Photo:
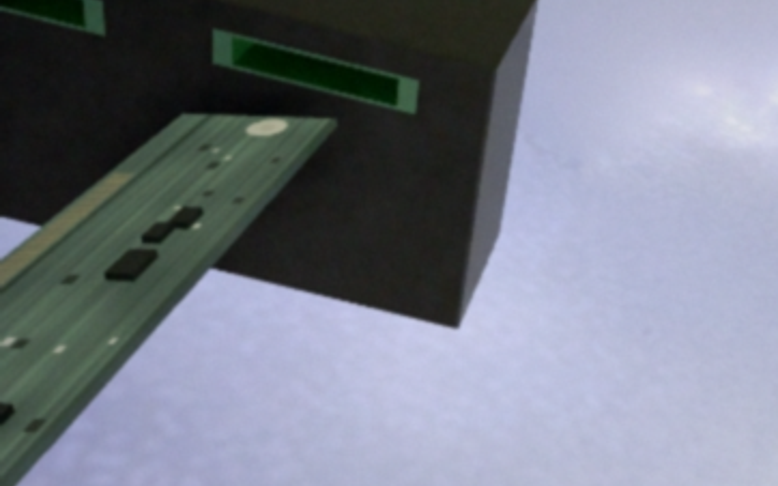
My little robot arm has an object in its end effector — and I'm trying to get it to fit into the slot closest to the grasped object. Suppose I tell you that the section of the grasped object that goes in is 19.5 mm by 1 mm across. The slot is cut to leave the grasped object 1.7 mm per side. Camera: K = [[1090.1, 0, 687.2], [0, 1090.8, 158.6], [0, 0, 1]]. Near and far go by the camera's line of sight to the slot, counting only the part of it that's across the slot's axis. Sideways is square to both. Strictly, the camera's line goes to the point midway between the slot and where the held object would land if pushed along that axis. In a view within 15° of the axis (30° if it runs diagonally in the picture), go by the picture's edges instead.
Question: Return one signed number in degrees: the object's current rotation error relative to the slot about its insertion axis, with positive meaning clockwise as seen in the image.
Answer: -13

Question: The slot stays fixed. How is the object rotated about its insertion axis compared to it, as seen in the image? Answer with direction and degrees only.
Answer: counterclockwise 13 degrees

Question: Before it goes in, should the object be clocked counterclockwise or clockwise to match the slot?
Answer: clockwise

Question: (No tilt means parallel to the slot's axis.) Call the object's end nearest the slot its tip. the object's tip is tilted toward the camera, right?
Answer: no

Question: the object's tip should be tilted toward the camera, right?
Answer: yes

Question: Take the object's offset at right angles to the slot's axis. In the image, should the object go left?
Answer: No

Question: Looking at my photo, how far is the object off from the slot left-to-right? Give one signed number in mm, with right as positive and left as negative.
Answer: -1.2 mm
